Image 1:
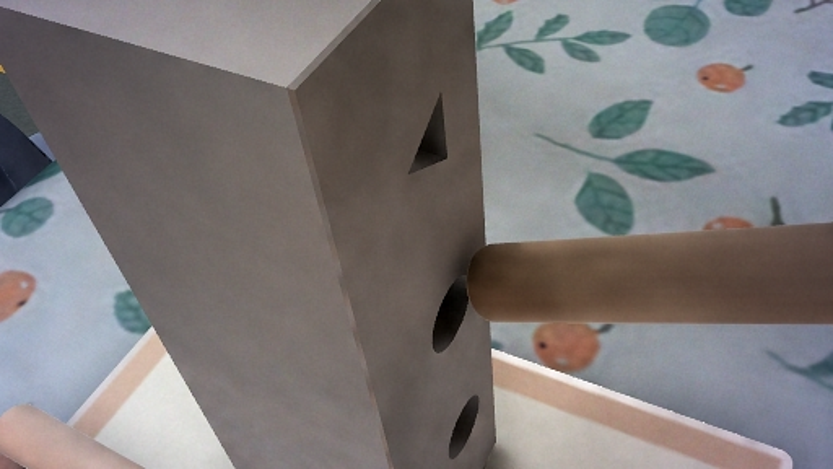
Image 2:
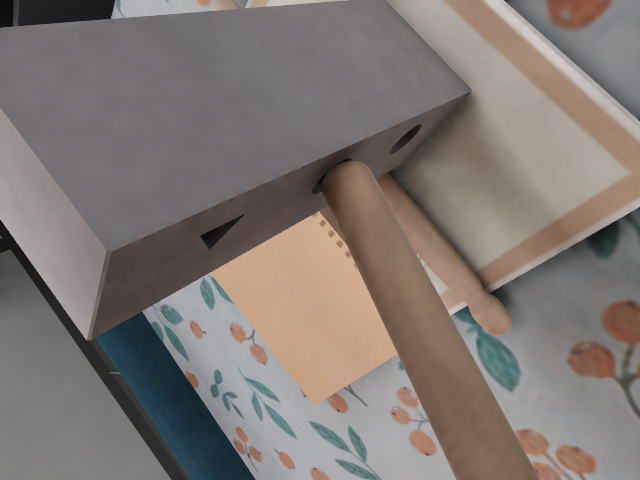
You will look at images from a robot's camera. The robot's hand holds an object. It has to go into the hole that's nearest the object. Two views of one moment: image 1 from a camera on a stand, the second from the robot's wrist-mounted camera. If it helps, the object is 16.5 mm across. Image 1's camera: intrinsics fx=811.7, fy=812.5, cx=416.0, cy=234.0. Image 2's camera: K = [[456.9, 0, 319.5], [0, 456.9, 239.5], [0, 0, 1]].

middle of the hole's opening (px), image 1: (451, 314)
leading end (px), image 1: (477, 283)
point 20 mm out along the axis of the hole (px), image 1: (538, 347)
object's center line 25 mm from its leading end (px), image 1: (584, 280)
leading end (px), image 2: (341, 171)
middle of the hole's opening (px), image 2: (331, 176)
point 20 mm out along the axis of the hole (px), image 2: (370, 221)
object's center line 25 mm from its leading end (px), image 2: (373, 235)
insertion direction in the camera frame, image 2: [-0.64, -0.76, 0.15]
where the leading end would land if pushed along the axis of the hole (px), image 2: (335, 165)
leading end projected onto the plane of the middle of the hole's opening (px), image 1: (466, 279)
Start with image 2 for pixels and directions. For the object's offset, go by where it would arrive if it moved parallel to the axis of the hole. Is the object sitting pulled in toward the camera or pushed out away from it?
Pulled in toward the camera, 7.5 mm.
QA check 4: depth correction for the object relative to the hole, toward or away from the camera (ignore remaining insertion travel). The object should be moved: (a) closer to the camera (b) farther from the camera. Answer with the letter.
b
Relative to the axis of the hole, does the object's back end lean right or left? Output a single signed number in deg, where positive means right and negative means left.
-12
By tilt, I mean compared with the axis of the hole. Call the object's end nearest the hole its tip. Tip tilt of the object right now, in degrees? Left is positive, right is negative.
-12°
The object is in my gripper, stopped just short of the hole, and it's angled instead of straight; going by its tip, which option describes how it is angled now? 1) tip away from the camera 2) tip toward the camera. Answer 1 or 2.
1
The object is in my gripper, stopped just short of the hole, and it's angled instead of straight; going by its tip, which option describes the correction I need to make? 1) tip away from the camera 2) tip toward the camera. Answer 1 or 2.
2
